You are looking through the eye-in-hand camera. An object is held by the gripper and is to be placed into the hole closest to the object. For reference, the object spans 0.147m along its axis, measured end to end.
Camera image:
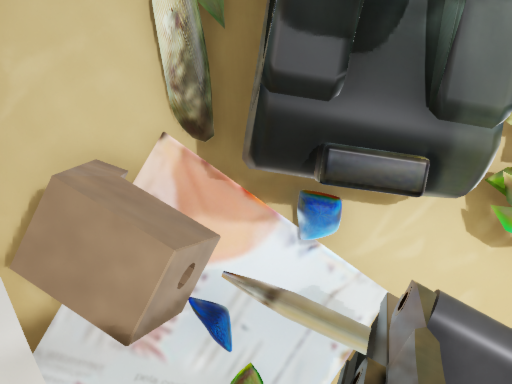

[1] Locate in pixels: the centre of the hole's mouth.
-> (186, 275)

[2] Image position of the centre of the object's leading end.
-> (222, 273)

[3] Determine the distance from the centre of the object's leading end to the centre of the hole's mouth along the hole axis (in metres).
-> 0.0076

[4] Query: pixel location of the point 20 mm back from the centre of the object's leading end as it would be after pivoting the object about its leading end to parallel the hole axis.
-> (278, 307)

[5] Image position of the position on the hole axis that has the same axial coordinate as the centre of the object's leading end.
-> (207, 289)

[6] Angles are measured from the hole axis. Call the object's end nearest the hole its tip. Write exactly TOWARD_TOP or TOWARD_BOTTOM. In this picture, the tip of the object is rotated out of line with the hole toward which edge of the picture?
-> TOWARD_BOTTOM

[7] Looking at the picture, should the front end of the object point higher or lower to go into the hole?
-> higher

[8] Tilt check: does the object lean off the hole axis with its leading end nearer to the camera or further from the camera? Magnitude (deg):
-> 12 degrees nearer

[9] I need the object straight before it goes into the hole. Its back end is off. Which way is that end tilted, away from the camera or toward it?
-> Away from the camera.

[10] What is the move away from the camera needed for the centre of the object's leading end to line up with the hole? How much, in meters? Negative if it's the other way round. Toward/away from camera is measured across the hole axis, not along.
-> -0.0069

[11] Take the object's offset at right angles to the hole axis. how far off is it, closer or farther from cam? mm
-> farther, 6.9 mm
